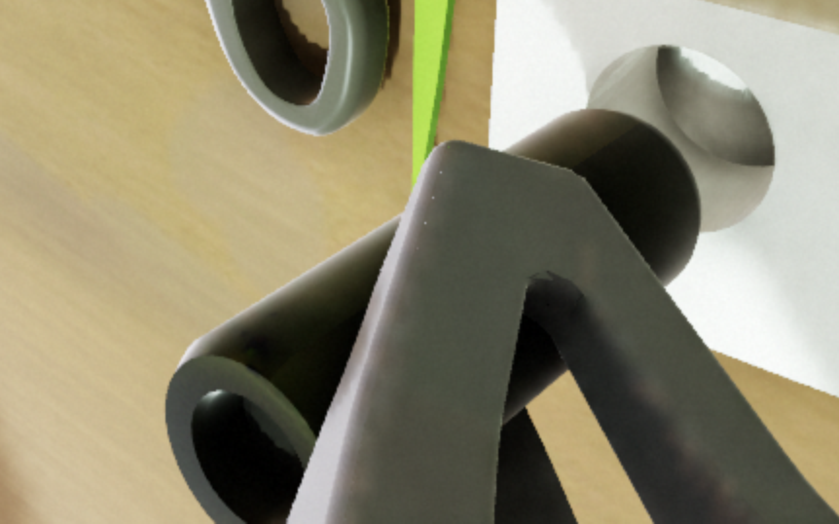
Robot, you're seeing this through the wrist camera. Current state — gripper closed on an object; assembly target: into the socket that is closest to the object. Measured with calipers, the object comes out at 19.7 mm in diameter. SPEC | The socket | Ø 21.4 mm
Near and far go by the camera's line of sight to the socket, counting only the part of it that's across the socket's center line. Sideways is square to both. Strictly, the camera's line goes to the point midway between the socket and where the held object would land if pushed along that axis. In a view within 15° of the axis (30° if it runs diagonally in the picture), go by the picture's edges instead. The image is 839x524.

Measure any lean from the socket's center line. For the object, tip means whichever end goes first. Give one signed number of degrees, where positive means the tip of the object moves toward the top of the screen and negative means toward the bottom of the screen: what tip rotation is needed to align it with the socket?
4
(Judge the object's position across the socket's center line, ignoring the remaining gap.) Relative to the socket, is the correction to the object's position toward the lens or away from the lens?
Toward the lens
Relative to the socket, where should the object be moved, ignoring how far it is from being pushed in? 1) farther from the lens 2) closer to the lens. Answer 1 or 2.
2
